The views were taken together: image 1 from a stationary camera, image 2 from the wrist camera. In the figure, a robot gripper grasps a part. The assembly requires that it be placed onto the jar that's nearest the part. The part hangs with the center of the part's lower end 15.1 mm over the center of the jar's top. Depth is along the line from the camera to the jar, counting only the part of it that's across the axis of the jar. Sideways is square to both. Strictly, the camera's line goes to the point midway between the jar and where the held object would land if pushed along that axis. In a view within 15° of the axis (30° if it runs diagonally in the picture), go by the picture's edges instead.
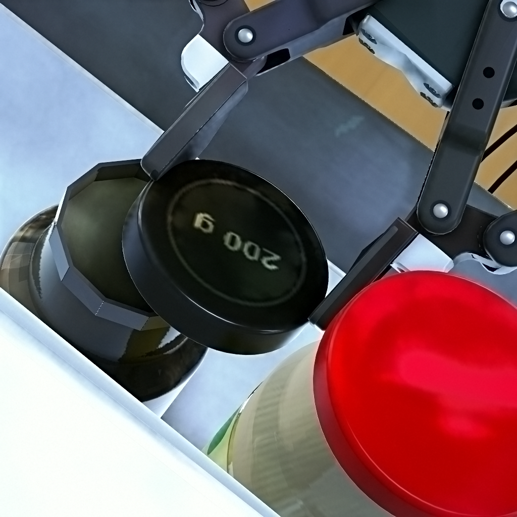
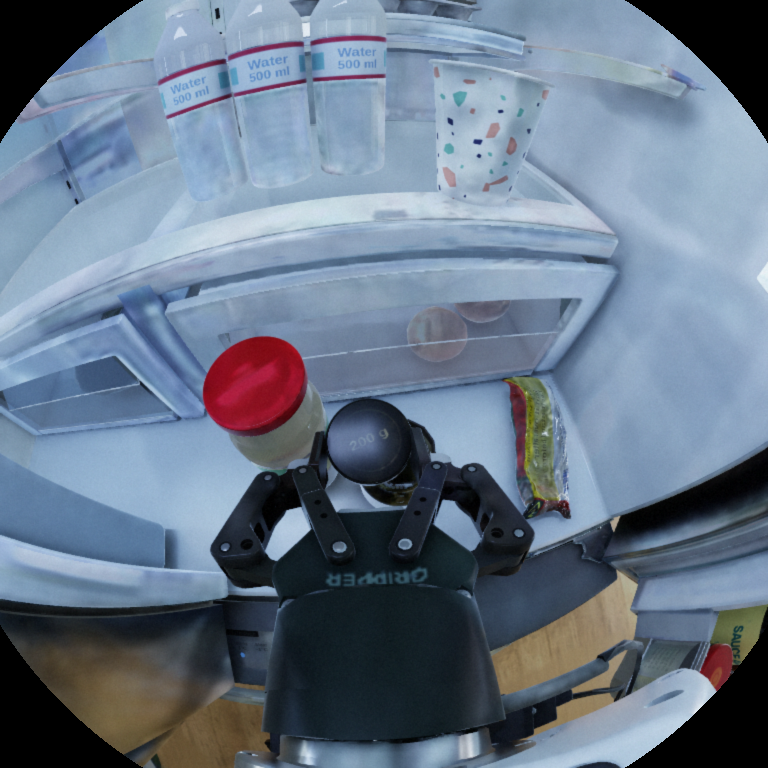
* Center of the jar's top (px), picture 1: (145, 235)
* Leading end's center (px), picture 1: (218, 265)
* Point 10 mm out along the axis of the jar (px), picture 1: (155, 218)
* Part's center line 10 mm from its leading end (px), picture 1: (234, 245)
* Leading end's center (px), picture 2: (369, 443)
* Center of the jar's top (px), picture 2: (401, 450)
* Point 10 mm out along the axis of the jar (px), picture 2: (401, 445)
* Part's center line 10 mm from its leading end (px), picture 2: (369, 440)
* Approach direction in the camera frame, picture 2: [-0.01, 0.53, 0.85]
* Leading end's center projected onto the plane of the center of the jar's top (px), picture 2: (370, 450)
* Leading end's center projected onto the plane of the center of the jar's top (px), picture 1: (201, 290)
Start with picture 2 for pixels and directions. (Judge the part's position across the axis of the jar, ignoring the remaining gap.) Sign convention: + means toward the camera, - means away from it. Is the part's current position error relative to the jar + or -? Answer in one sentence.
The error is +.
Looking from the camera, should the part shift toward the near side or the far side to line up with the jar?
Far side
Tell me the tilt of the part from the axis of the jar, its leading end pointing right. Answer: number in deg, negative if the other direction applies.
-1
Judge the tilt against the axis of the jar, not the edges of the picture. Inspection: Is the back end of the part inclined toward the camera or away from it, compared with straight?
The back end is inclined 10° toward the camera.
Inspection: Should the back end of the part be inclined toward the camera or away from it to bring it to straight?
The back end should be inclined 10° away from the camera.
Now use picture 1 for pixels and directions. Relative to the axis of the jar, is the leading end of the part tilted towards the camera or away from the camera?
Towards
